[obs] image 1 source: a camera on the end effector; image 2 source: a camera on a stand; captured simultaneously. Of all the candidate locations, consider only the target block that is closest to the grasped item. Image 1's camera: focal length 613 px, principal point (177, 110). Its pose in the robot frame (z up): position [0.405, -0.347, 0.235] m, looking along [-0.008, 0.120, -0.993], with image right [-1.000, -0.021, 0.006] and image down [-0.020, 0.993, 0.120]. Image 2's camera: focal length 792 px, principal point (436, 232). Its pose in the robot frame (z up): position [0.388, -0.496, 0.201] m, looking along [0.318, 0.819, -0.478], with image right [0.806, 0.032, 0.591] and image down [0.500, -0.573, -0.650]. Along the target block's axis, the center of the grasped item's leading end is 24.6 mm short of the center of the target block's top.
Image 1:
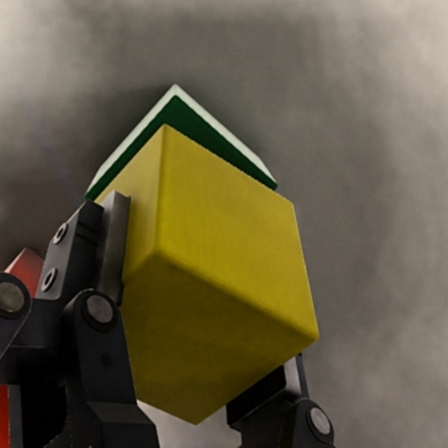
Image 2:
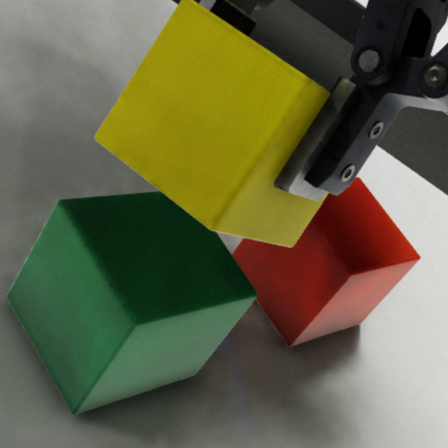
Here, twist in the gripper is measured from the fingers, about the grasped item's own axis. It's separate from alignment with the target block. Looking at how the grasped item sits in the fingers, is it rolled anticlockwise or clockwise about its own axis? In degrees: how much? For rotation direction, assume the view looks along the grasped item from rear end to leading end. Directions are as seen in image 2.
0°
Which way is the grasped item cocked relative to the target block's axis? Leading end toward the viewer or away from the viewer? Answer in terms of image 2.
Toward
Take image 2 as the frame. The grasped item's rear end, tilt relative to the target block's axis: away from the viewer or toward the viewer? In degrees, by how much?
26° away
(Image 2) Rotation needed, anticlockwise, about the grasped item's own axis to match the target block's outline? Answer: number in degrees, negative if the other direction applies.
-5
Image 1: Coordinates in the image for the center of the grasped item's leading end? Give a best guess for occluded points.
(181, 212)
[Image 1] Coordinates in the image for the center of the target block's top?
(181, 191)
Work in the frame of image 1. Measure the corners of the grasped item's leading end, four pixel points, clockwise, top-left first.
(164, 121), (293, 202), (195, 287), (73, 222)
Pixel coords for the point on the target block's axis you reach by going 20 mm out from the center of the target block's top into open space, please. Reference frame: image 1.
(181, 207)
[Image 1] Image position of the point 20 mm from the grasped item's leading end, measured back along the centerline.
(180, 260)
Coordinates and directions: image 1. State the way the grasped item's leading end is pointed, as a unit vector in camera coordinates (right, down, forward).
[0.02, -0.55, 0.84]
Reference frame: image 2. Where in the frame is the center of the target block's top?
(164, 248)
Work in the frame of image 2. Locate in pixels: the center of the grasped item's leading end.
(198, 197)
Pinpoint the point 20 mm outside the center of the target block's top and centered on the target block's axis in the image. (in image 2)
(191, 207)
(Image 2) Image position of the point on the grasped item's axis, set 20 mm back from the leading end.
(234, 143)
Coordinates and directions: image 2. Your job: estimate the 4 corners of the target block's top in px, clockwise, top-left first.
(56, 197), (187, 187), (261, 294), (134, 325)
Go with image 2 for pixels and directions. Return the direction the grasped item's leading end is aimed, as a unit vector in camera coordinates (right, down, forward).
[-0.56, 0.83, 0.06]
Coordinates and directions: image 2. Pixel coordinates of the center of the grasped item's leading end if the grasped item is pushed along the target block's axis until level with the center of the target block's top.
(164, 248)
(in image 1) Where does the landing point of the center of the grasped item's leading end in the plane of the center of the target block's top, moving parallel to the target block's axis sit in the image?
(180, 192)
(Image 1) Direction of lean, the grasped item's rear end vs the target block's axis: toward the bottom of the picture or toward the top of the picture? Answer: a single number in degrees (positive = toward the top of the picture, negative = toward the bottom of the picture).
-26
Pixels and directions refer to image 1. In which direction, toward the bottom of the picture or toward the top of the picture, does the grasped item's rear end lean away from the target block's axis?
Down
